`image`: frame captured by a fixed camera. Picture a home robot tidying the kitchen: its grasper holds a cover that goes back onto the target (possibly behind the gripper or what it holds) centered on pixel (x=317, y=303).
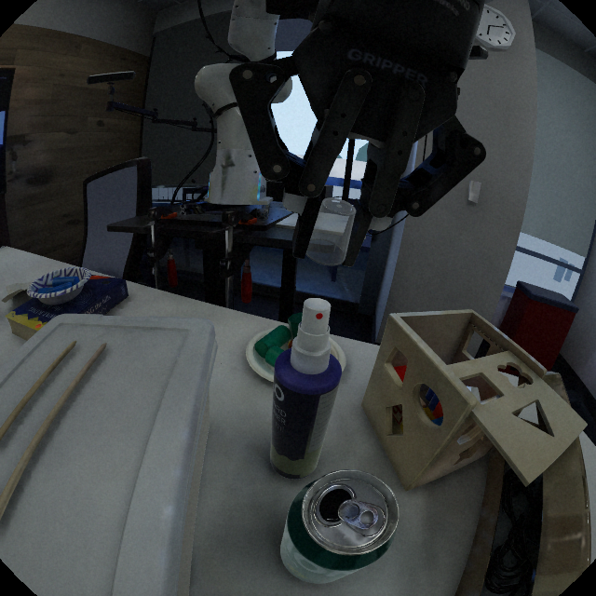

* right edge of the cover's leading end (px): [345, 257]
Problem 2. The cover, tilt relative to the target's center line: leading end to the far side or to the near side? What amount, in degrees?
far side, 19 deg
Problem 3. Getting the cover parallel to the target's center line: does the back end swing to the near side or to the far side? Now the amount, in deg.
far side, 19 deg
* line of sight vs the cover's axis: 56 deg
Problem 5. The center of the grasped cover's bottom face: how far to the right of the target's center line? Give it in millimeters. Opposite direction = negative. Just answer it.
0
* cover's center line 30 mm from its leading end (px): [338, 208]
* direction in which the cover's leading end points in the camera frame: [-0.20, 0.69, 0.70]
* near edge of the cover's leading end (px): [321, 264]
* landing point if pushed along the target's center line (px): [317, 303]
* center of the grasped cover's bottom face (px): [324, 252]
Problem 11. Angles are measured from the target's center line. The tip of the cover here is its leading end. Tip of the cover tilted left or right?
Left
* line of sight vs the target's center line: 64 deg
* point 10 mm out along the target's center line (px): [319, 289]
